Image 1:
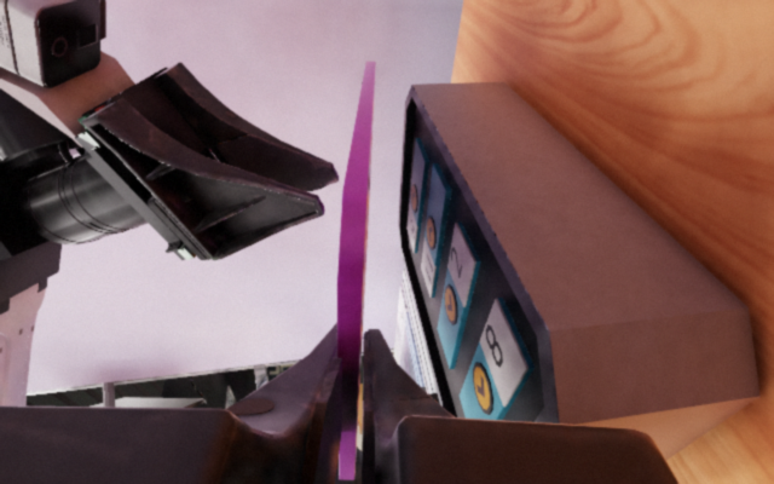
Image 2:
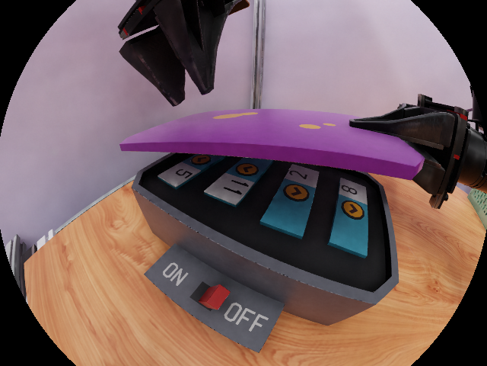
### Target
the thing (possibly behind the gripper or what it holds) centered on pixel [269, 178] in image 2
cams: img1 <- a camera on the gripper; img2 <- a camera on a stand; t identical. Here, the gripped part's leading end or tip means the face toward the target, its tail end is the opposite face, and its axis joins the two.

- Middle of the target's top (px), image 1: (434, 269)
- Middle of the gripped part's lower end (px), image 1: (367, 227)
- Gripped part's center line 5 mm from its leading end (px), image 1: (357, 226)
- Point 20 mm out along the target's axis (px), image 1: (397, 272)
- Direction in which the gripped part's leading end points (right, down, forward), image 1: [1.00, 0.05, 0.05]
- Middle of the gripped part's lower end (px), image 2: (257, 125)
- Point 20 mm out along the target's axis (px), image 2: (272, 153)
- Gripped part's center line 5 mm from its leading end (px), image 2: (256, 118)
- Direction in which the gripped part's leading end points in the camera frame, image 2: [0.07, 0.86, 0.50]
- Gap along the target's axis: 32.8 mm
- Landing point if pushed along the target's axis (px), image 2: (254, 162)
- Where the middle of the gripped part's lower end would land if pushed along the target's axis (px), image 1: (428, 222)
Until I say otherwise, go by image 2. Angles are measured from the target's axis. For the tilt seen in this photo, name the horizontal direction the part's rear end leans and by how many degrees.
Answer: Left, 7°
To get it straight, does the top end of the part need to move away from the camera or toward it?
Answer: Toward
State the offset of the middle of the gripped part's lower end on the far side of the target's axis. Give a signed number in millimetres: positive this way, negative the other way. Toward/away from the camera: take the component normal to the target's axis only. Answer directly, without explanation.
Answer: 21.3
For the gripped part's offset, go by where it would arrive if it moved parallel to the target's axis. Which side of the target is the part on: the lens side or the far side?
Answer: the far side
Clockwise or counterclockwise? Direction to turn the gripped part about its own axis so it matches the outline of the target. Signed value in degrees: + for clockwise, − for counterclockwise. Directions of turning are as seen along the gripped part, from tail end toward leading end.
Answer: 7
